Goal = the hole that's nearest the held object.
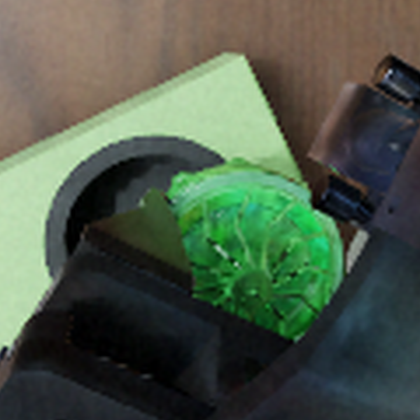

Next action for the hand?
Tilt the held object's rear end 3° to the right and 5° toward the top of the picture, pivoting on its leading end. Shift the held object 18.2 mm to the left and 3.2 mm toward the bottom of the picture. Then guide it straight in.
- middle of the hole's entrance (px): (155, 244)
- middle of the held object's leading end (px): (230, 245)
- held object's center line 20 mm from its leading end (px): (242, 270)
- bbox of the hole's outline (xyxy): [63, 154, 244, 328]
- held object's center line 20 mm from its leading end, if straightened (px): (247, 264)
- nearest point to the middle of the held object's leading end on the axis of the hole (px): (163, 259)
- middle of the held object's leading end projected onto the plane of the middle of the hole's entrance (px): (218, 231)
